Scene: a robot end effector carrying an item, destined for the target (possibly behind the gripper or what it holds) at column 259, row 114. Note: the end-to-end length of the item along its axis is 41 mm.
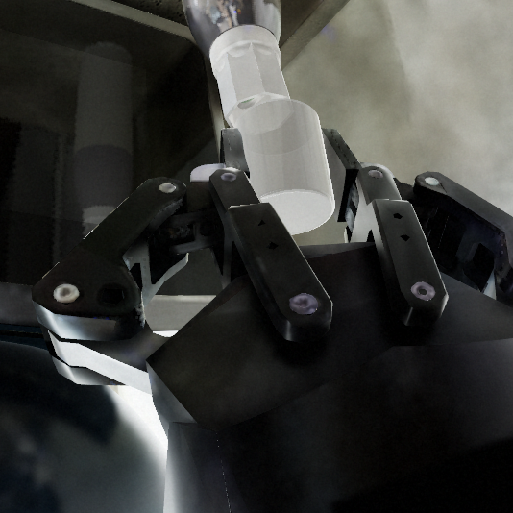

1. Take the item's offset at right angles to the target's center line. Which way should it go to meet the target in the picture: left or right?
Left
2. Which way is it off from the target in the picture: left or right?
Right
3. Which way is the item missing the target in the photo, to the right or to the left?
It's missing it to the right.
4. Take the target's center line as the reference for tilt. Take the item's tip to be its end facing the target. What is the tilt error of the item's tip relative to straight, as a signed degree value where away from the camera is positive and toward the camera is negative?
+8°
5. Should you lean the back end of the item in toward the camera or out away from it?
away
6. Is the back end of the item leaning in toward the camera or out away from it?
toward
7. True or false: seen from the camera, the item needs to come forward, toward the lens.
True
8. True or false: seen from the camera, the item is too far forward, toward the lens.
False
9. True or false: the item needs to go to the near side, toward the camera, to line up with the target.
True
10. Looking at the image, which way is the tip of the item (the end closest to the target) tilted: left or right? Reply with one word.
right
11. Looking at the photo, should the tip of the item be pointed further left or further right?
It should be pointed further left.
